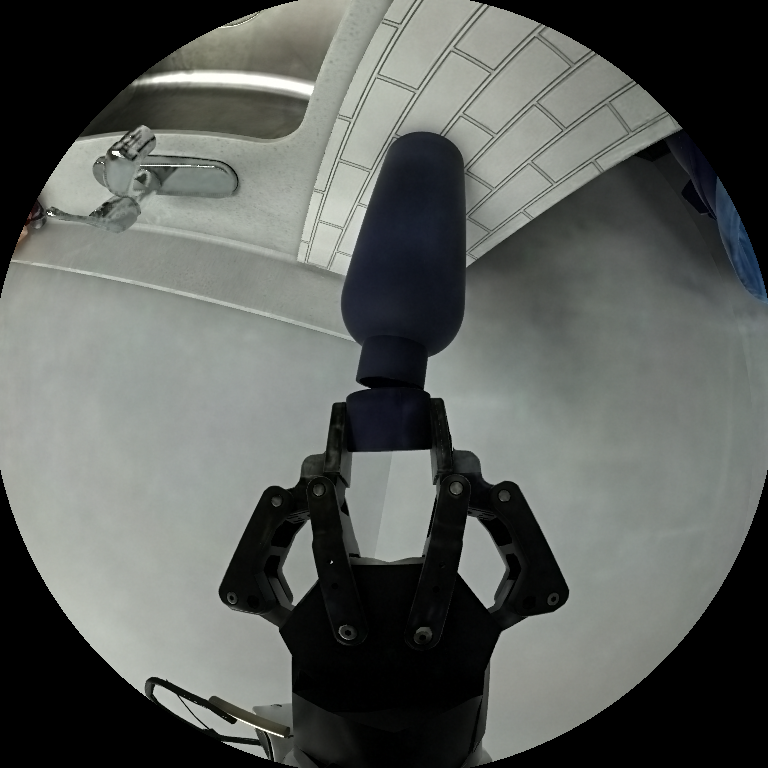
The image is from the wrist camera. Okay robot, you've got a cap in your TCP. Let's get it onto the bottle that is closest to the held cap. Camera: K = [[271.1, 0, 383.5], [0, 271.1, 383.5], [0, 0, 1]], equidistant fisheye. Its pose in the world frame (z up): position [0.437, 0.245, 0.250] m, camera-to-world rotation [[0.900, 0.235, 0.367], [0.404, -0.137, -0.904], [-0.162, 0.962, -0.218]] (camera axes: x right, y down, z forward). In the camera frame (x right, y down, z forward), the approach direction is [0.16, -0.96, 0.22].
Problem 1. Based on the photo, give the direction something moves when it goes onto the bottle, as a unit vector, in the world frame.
[0.00, 0.00, -1.00]
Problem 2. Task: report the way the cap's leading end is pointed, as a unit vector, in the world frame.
[-0.16, -0.11, -0.98]
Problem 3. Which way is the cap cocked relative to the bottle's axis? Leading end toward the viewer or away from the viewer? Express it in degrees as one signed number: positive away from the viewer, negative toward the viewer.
2
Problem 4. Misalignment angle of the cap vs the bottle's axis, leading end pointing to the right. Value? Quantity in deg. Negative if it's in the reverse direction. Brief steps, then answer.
Leading end at (388, 396)
20 mm back along its center line: (389, 436)
If it were straight, that would be at (381, 436)
The difference has a component of 7.7 px to the right
At about 2.03 px/mm, that's 7.7 / 2.03 = 3.8 mm
Its back end leans asin(3.8 / 20) = 11° that way, so its leading end points to the left
Final answer: -11
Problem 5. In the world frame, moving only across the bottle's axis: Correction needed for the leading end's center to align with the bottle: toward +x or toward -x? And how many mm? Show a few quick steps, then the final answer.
Move to the right ≈ -0.3 mm, along [0.92, 0.40, 0.00]
Move away from the viewer ≈ 5.4 mm, along [0.40, -0.92, 0.00]
x: -0.3 × 0.92 + 5.4 × 0.4 = 1.9 mm
Final answer: +x, 1.9 mm
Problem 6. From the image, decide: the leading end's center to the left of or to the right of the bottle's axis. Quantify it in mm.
Right, 0.3 mm
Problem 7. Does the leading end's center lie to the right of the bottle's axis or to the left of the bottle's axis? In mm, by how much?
Right, 0.3 mm
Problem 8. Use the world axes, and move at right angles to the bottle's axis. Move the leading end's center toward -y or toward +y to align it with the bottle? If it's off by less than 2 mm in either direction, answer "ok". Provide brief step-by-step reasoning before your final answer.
Move to the right ≈ -0.3 mm, along [0.92, 0.40, 0.00]
Move away from the viewer ≈ 5.4 mm, along [0.40, -0.92, 0.00]
y: -0.3 × 0.4 + 5.4 × -0.92 = -5.1 mm
Final answer: -y
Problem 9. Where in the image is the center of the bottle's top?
(389, 386)
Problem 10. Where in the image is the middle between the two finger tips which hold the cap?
(389, 406)
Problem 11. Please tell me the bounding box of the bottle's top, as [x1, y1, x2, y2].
[355, 375, 423, 394]
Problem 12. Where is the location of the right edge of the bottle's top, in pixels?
(423, 391)
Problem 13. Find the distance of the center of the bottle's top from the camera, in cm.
14.3 cm
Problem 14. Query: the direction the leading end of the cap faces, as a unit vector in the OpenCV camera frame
[-0.03, -0.97, 0.26]
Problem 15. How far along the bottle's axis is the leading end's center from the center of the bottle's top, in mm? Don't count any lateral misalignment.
6.8 mm
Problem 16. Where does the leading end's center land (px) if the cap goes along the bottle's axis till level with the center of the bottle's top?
(390, 383)
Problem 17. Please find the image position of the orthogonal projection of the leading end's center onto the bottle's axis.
(387, 398)
